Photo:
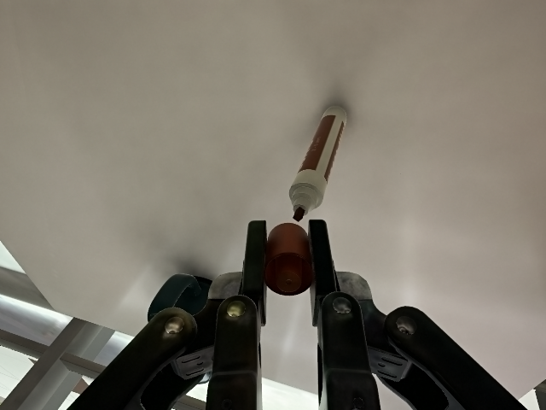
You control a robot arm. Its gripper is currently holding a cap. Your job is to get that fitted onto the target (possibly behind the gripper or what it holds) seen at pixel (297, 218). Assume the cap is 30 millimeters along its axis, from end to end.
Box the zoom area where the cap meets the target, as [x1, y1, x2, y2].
[220, 200, 340, 320]
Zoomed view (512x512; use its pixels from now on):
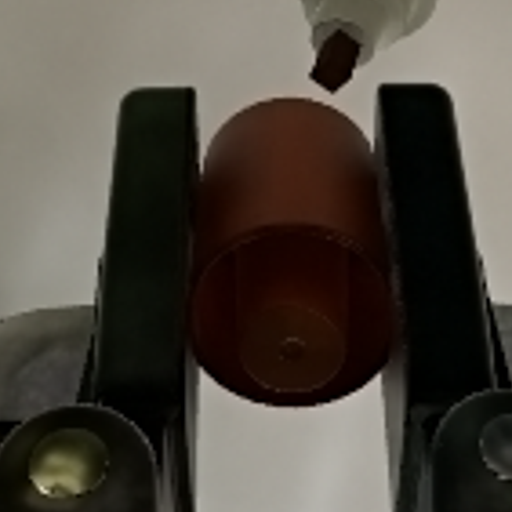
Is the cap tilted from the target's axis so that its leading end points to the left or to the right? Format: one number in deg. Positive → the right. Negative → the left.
-10
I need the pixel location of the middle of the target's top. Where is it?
x=329, y=79
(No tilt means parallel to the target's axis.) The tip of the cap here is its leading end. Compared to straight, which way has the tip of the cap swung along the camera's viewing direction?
Away from the camera
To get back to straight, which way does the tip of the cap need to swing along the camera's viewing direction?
Toward the camera
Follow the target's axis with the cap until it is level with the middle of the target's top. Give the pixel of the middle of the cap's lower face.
x=325, y=78
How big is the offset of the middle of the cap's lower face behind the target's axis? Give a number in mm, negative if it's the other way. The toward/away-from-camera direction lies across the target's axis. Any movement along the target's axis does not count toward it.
0.1
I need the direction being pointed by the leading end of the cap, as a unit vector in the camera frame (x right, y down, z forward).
[0.03, -0.40, 0.92]
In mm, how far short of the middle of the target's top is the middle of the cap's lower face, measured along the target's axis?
15.1 mm
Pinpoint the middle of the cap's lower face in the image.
x=289, y=173
